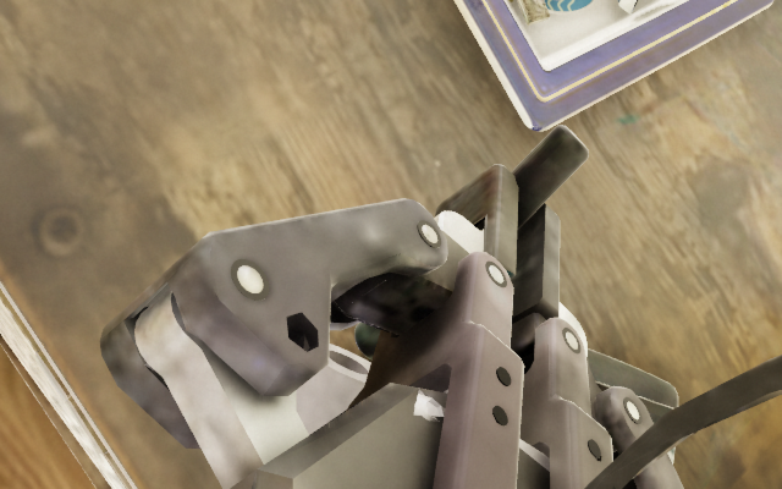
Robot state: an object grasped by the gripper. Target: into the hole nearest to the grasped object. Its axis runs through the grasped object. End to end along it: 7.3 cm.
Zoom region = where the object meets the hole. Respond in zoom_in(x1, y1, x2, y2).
zoom_in(300, 290, 430, 420)
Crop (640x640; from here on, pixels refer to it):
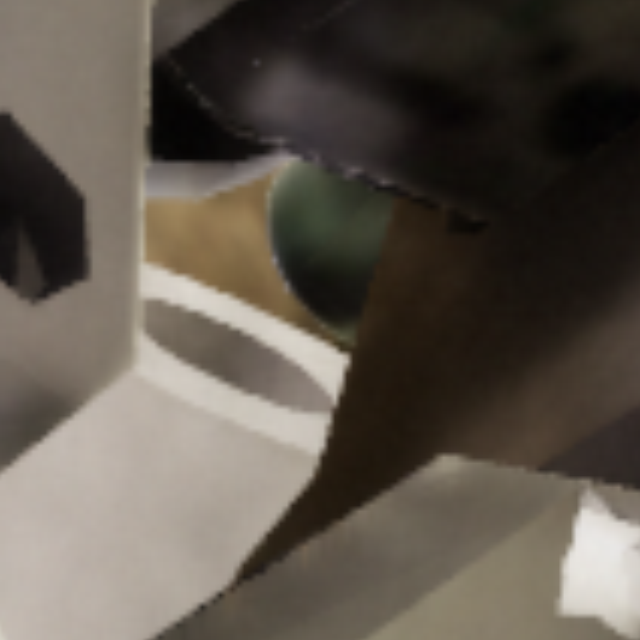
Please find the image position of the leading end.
x=320, y=278
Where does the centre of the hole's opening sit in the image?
x=229, y=354
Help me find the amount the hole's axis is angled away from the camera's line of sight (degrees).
78°
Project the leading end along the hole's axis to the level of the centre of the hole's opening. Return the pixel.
x=269, y=384
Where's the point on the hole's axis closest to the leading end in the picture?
x=279, y=249
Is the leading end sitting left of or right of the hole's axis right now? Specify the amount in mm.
Right, 2.5 mm
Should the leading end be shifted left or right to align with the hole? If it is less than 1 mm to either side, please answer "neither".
Left
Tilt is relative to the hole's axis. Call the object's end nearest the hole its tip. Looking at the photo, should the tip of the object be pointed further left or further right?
It should be pointed further right.
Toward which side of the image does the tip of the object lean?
Left
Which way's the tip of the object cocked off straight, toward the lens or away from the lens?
Away
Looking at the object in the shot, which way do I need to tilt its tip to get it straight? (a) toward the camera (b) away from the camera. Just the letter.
a
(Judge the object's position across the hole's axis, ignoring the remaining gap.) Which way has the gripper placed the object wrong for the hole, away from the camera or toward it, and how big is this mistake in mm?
Toward the camera, 2.5 mm.
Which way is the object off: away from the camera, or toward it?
toward
